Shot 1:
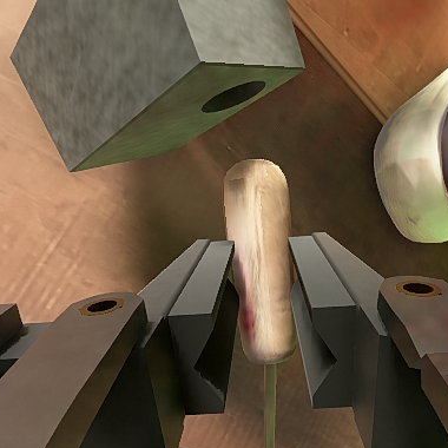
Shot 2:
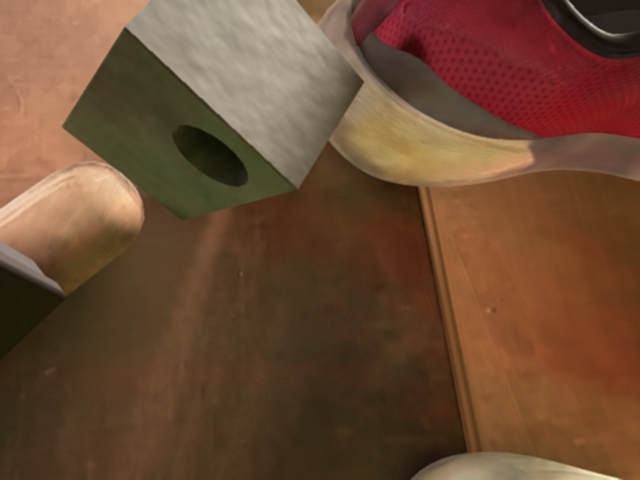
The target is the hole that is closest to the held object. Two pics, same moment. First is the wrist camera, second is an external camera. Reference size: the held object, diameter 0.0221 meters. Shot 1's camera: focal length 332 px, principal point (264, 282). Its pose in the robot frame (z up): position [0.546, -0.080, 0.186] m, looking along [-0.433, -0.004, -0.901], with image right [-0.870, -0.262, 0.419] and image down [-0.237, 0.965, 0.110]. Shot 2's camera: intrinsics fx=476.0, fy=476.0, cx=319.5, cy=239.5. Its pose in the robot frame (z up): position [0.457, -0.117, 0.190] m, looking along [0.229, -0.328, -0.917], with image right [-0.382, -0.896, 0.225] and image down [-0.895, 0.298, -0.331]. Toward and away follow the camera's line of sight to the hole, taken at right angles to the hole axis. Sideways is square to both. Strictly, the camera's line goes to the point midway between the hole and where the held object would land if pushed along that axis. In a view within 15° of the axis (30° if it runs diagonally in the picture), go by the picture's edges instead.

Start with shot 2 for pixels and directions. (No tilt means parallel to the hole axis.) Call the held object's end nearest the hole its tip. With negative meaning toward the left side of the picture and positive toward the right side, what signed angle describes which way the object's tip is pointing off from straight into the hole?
+14°
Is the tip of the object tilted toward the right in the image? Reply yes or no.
yes
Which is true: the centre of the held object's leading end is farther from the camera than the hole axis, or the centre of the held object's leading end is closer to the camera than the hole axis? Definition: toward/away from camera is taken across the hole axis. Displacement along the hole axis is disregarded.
closer
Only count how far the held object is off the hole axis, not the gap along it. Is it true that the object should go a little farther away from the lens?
Yes
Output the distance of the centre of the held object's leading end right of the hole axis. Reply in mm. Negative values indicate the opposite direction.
-11.7
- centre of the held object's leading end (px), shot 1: (252, 160)
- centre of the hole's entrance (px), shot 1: (233, 97)
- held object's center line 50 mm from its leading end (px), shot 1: (266, 308)
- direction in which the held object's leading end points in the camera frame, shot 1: [-0.09, -0.97, -0.21]
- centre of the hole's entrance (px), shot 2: (210, 157)
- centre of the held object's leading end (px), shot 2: (128, 183)
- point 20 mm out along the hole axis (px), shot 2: (168, 213)
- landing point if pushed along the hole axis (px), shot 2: (183, 116)
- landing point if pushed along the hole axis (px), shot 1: (225, 87)
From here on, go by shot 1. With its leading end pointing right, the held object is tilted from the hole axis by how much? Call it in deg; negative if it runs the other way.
15
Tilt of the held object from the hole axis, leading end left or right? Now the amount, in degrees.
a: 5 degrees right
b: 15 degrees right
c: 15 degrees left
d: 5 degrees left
b
